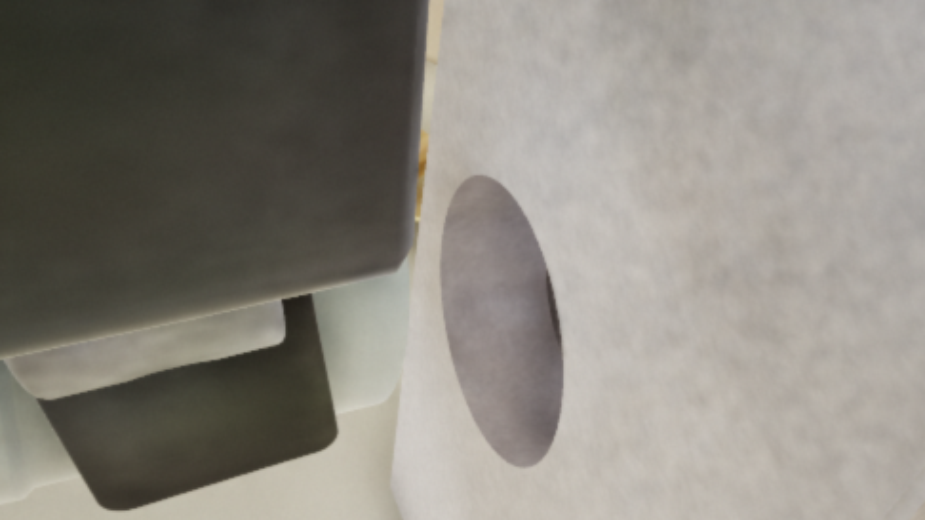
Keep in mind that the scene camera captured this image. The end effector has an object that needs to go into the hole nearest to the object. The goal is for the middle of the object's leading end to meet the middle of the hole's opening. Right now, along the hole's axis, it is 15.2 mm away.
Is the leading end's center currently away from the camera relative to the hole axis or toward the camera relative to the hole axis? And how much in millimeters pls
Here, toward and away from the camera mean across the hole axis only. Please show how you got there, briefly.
Leading end at (362,269), hole at (492,322)
Gap along the axis ≈ 15.2 mm
Pushed straight in, it lands at (466,255)
Its miss has a component of 15.0 px away from the camera
Scale that way ≈ 2.55 px/mm
Offset = 15.0 / 2.55 = 5.9 mm
Final answer: away, 5.9 mm
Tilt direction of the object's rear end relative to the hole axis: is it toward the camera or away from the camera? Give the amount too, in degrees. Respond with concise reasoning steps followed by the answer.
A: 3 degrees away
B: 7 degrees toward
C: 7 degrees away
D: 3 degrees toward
Leading end at (362,269)
10 mm back along its center line: (285,273)
If it were straight, that would be at (285,279)
The difference has a component of 0.7 px toward the camera
At about 1.25 px/mm, that's 0.7 / 1.25 = 0.6 mm
Its rear end leans asin(0.6 / 10) = 3° that way, so its leading end points away from the camera
Final answer: D
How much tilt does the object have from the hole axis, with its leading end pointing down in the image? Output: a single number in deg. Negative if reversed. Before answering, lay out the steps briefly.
Leading end at (362,269)
10 mm back along its center line: (285,273)
If it were straight, that would be at (285,279)
The difference has a component of 5.0 px up in the image
At about 7.65 px/mm, that's 5.0 / 7.65 = 0.7 mm
Its rear end leans asin(0.7 / 10) = 4° that way, so its leading end points down in the image
Final answer: 4
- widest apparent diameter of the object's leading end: 274 px
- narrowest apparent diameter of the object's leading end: 82 px
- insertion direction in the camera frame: [0.85, -0.14, 0.51]
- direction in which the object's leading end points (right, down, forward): [0.82, -0.07, 0.56]
